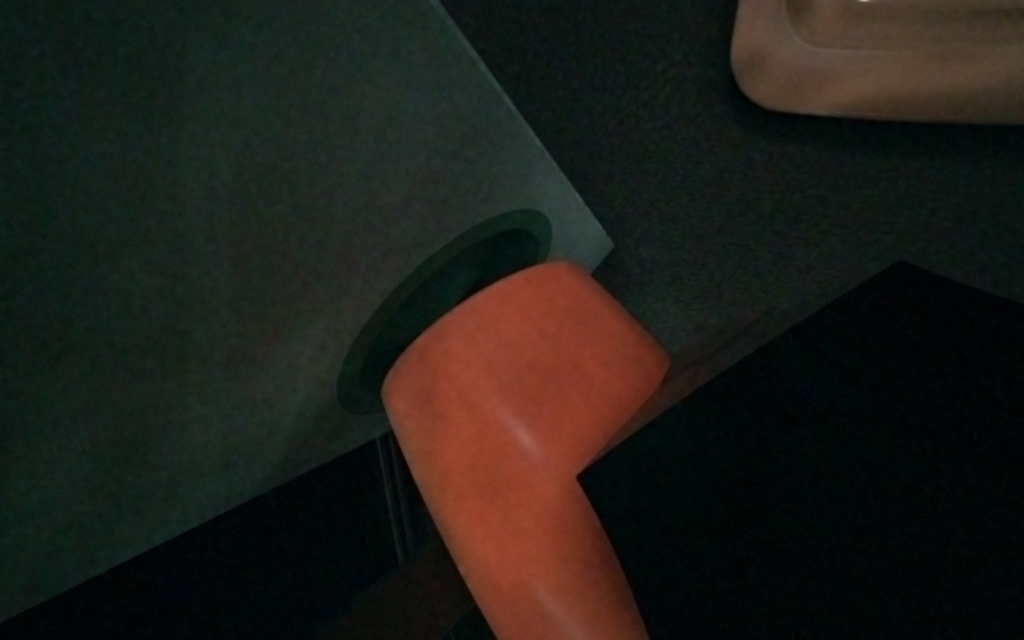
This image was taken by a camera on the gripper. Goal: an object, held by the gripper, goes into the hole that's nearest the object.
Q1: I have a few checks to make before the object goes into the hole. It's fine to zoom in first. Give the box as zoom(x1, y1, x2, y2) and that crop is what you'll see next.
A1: zoom(200, 0, 750, 550)
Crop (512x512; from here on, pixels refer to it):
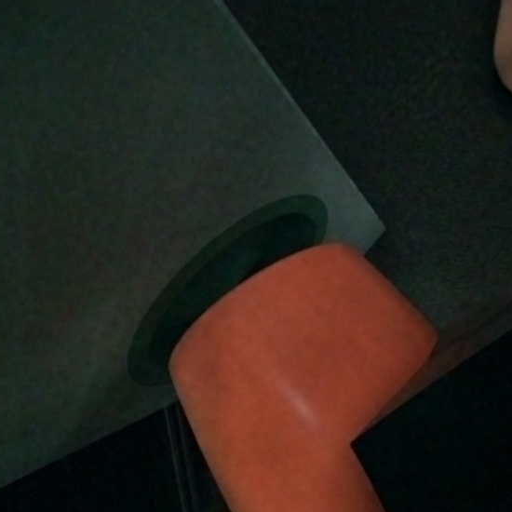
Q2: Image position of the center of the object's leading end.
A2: [269, 316]
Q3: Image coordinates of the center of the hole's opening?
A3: [243, 299]
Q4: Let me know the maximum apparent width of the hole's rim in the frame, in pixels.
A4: 218
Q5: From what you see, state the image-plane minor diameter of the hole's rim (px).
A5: 79
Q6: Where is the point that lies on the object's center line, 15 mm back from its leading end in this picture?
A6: [320, 391]
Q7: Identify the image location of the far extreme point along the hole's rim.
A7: [263, 318]
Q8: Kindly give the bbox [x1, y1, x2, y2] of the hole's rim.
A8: [148, 212, 316, 372]
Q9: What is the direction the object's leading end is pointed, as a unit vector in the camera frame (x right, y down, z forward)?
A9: [-0.56, -0.77, 0.31]
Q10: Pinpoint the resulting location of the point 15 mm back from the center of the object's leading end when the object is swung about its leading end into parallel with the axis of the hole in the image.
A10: [333, 380]
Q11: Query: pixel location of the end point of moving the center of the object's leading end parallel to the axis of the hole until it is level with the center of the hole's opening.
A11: [238, 284]
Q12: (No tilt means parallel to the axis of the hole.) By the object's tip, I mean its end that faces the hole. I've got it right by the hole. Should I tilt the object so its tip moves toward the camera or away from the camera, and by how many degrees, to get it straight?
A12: Tip toward the camera, 3°
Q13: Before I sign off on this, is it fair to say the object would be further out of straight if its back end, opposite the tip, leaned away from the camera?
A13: No
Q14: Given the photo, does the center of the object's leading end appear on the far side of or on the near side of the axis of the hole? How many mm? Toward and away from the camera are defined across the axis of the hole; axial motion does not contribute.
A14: 7.6 mm to the near side
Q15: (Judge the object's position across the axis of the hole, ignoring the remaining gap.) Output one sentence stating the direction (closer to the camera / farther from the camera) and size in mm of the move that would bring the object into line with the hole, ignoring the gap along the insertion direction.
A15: Move it 7.6 mm farther from the camera.
